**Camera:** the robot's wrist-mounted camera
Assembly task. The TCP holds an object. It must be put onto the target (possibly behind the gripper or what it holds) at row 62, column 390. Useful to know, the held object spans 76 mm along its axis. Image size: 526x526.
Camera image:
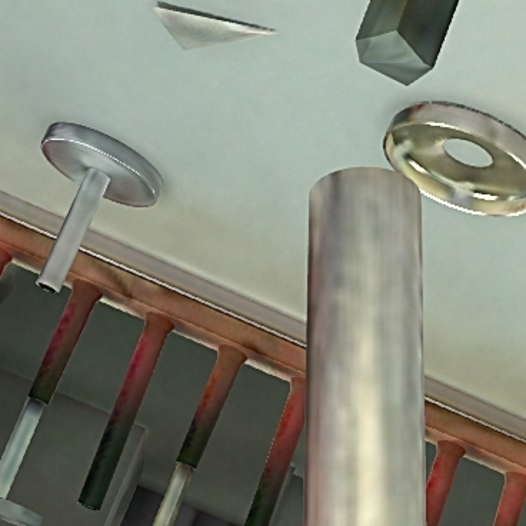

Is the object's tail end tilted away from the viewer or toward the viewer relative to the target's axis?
Toward
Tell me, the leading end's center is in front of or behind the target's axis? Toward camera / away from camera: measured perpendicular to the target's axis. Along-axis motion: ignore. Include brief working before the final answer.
Leading end at (365, 198), target at (390, 62)
Gap along the axis ≈ 12.7 mm
Pushed straight on, it lands at (406, 99)
Its miss has a component of 27.1 px away from the viewer
Scale that way ≈ 4.64 px/mm
Offset = 27.1 / 4.64 = 5.8 mm
Answer: Behind
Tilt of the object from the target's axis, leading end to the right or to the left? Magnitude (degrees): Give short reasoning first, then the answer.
Leading end at (365, 198)
30 mm back along its center line: (364, 456)
If it were straight, that would be at (263, 447)
The difference has a component of 94.4 px to the right
At about 9.61 px/mm, that's 94.4 / 9.61 = 9.8 mm
Its tail end leans asin(9.8 / 30) = 19° that way, so its leading end points to the left
Answer: 19 degrees left
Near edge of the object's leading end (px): (375, 167)
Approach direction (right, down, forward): [0.36, -0.92, 0.17]
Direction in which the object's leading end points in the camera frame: [0.01, -0.95, 0.30]
